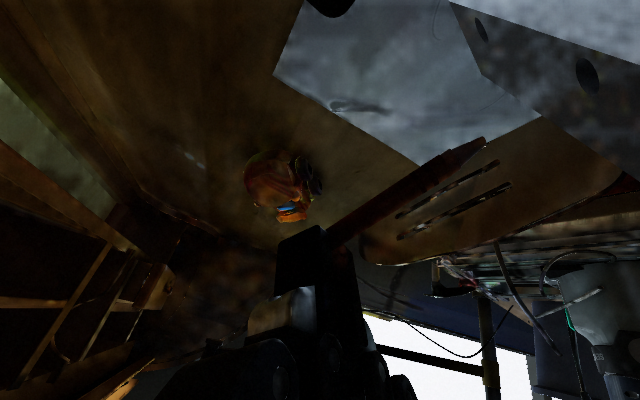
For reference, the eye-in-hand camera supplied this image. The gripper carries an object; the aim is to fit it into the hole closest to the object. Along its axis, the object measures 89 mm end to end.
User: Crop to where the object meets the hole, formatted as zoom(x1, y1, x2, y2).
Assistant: zoom(280, 0, 640, 360)
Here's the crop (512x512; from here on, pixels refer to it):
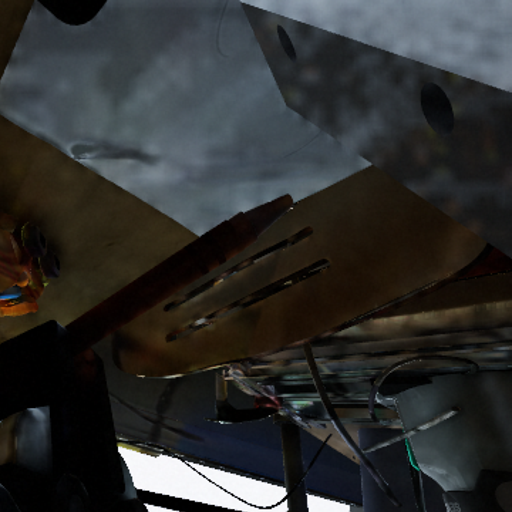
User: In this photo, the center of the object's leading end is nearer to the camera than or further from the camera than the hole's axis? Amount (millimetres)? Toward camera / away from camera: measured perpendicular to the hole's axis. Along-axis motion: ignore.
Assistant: 0 mm
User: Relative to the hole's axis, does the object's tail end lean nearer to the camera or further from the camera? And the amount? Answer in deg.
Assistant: nearer, 13°
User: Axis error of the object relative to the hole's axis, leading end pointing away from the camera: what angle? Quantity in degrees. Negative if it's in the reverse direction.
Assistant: 13
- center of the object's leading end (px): [290, 199]
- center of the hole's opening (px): [436, 110]
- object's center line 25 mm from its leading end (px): [197, 259]
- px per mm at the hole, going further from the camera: 2.8
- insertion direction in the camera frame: [0.72, -0.52, -0.47]
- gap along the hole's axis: 29 mm
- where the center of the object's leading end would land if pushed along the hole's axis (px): [437, 109]
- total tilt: 13°
